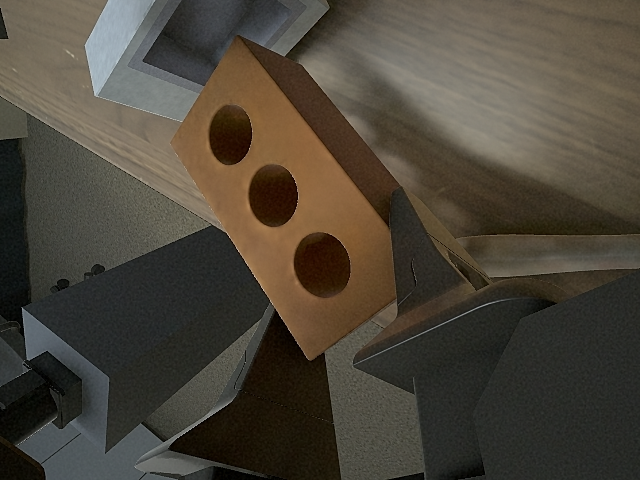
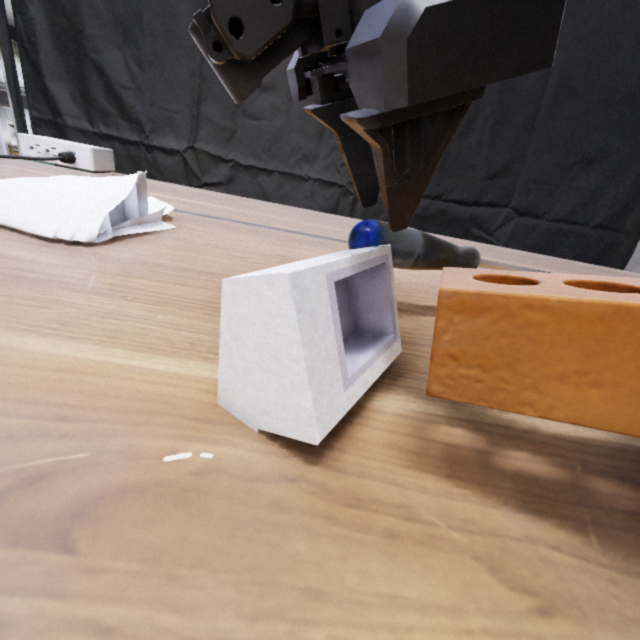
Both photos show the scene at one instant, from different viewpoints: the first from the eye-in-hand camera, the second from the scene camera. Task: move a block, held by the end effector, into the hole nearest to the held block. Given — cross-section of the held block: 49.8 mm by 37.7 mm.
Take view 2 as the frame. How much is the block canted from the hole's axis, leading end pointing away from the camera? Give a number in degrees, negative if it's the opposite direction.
-13.4
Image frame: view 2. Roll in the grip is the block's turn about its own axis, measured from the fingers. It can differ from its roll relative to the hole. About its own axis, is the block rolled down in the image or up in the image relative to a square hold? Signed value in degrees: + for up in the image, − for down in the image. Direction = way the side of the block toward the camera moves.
5.3
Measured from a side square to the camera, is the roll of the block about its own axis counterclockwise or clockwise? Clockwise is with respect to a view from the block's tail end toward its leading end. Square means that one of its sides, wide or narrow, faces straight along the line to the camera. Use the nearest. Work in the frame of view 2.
counterclockwise
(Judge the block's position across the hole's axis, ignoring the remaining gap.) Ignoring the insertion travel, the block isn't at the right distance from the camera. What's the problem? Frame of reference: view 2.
It's too close to the camera.
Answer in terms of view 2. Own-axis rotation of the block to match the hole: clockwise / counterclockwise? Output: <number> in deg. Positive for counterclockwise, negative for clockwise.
1.3
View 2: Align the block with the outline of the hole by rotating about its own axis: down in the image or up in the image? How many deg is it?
down, 1.3°
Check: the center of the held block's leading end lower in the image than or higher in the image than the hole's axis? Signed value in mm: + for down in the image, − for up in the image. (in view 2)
3.9
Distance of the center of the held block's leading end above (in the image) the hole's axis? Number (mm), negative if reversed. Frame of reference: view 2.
-3.9
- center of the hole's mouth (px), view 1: [218, 36]
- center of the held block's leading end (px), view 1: [236, 102]
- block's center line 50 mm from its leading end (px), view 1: [306, 198]
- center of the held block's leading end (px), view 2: [435, 322]
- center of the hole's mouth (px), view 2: [369, 313]
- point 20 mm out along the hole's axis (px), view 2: [412, 313]
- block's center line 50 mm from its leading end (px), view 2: [592, 341]
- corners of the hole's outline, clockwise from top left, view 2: [334, 281], [385, 262], [393, 336], [348, 378]
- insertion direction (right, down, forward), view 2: [-0.83, 0.00, 0.56]
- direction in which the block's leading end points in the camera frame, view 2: [-0.93, -0.12, 0.35]
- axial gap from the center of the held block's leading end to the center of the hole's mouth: 30.0 mm
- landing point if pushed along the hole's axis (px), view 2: [366, 322]
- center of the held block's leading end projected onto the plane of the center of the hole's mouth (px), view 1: [217, 46]
